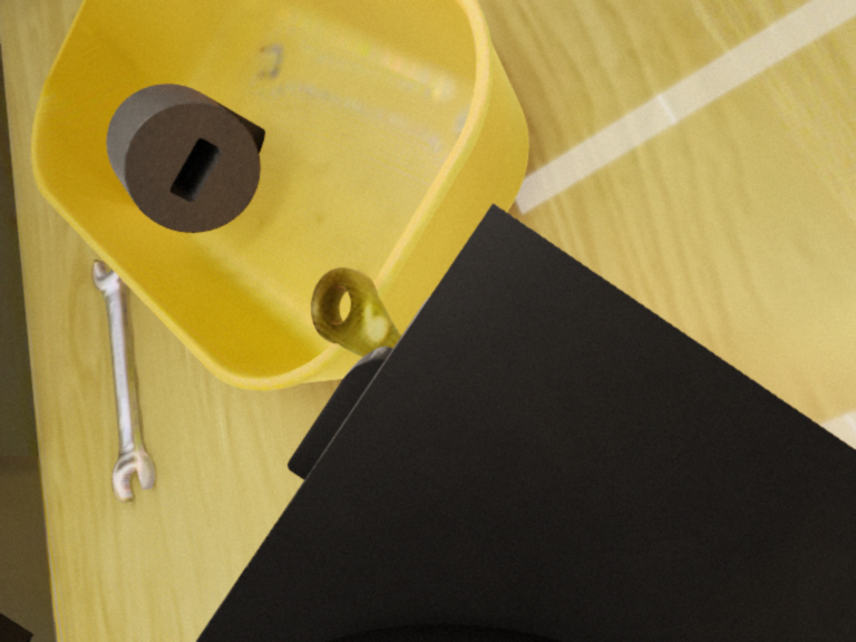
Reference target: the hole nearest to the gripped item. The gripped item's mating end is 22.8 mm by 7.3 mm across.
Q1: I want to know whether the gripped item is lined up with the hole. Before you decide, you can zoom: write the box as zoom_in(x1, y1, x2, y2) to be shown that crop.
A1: zoom_in(90, 80, 420, 410)
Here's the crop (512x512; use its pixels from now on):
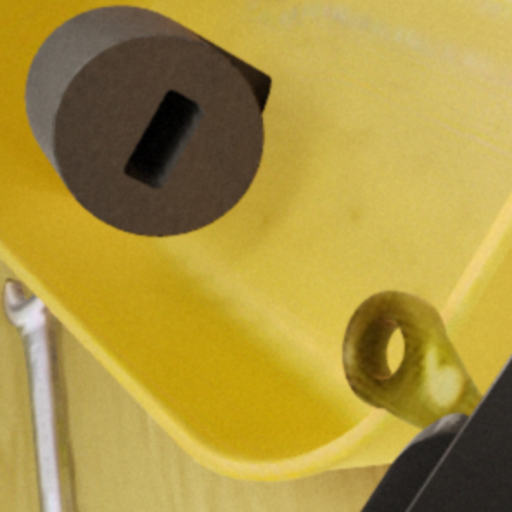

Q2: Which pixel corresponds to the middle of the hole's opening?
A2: [164, 140]

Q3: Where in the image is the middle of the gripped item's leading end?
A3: [361, 318]

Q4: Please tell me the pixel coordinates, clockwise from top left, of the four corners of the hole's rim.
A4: [169, 87], [207, 109], [160, 191], [121, 172]

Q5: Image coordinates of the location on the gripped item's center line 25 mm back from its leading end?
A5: [436, 391]

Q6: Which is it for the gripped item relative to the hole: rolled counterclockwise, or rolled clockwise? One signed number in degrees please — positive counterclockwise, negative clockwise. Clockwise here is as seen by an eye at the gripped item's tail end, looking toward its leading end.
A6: 9

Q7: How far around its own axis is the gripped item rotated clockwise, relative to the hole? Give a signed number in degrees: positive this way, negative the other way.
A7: -9

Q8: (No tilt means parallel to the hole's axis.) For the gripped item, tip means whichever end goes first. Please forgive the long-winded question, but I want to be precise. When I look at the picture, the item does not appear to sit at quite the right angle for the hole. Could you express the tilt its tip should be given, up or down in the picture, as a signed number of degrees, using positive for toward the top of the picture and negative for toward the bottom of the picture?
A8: -10°

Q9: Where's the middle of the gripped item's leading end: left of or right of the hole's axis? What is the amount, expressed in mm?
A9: Right, 3.1 mm

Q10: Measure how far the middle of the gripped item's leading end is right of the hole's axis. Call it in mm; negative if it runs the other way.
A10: 3.1

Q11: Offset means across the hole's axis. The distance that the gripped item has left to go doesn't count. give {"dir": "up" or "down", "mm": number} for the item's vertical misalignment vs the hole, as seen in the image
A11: {"dir": "up", "mm": 1.5}

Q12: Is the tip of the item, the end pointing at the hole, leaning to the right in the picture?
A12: No

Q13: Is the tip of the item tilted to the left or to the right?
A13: The tip is tilted to the left.
